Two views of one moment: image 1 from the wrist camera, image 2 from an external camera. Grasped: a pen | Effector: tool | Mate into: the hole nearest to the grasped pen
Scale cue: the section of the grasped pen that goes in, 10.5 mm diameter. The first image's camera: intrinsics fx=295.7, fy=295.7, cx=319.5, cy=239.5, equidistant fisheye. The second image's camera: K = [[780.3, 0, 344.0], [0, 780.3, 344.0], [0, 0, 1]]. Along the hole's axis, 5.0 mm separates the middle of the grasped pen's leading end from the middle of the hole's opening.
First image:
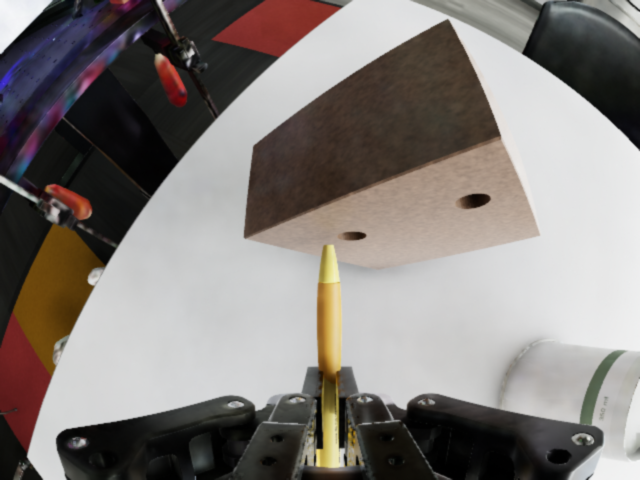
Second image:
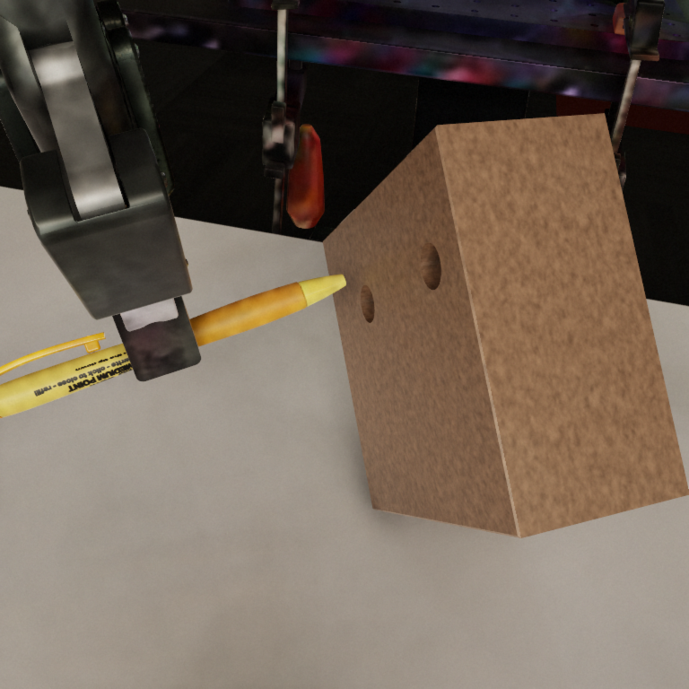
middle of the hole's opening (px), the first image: (351, 236)
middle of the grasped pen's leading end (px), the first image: (328, 244)
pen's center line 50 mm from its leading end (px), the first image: (329, 360)
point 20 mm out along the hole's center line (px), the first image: (353, 281)
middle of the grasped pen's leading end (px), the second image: (344, 279)
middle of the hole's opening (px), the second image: (367, 303)
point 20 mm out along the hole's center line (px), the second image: (311, 312)
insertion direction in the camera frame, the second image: [0.94, -0.15, 0.31]
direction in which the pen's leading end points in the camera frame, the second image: [0.93, -0.34, 0.16]
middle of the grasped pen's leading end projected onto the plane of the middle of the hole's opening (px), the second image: (357, 277)
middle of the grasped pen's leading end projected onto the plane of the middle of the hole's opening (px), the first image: (328, 233)
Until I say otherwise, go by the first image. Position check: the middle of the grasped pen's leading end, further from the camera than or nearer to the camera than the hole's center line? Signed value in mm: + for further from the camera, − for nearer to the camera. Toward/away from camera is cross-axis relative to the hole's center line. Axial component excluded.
-4.6
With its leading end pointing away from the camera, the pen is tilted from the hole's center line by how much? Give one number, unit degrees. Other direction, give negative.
-14
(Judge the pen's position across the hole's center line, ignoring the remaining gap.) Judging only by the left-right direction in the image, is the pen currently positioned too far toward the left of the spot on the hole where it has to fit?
Yes
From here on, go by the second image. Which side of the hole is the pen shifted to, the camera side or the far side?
The far side, 5.9 mm.
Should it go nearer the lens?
Yes
